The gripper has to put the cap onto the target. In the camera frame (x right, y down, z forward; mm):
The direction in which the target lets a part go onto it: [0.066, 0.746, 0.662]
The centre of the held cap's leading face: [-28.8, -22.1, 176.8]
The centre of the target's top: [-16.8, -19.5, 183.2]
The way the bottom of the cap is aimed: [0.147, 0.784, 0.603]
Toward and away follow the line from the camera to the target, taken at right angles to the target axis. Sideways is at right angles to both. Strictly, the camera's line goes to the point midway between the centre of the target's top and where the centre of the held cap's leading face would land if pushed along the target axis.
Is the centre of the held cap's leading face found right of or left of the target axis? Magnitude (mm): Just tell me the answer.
11.9 mm left

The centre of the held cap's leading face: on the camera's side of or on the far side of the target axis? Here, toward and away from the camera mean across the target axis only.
camera's side

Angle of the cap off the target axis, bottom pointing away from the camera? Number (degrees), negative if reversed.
-5

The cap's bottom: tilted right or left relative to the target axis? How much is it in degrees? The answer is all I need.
4° right
